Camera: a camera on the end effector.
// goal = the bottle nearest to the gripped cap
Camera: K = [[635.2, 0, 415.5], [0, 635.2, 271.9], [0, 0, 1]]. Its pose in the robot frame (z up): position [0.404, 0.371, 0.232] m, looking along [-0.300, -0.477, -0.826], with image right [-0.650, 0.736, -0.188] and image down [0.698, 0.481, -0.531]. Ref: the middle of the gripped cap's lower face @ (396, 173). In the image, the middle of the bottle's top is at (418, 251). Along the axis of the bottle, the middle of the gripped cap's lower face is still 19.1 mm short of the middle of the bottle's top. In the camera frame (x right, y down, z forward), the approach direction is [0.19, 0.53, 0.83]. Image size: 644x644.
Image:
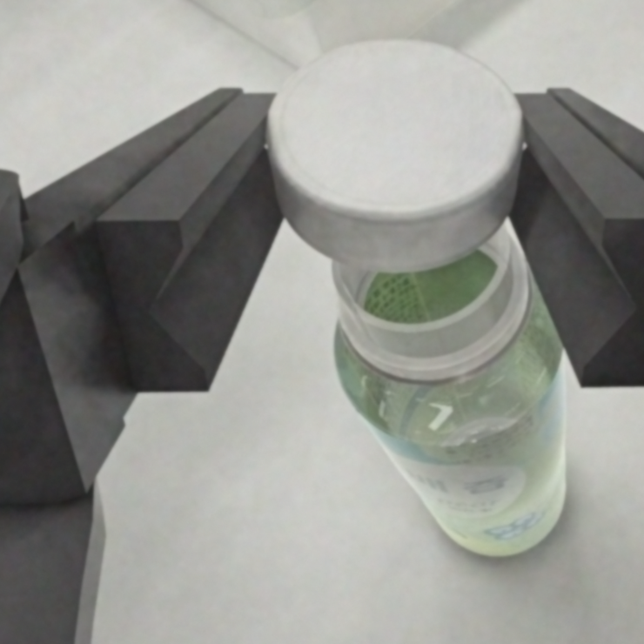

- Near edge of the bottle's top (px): (443, 327)
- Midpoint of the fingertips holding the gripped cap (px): (396, 144)
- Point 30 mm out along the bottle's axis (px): (382, 141)
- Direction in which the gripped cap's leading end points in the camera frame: [-0.01, 0.55, 0.83]
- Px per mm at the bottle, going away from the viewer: 4.2
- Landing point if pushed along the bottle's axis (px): (417, 238)
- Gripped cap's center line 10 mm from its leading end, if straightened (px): (382, 131)
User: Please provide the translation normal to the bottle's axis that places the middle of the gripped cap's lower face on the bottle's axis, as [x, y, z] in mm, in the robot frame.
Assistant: [2.1, 2.1, 0.0]
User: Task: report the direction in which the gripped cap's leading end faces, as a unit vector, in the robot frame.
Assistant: [0.15, -0.14, -0.98]
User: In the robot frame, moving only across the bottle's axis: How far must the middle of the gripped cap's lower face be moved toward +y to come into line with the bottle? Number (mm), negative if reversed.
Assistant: 2
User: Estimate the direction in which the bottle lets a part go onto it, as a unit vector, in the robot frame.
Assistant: [0.00, 0.00, -1.00]
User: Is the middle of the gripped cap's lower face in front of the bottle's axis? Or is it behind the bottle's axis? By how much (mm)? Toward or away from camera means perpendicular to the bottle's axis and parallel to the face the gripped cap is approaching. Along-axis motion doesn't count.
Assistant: 3 mm behind
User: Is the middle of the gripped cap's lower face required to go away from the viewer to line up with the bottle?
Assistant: No
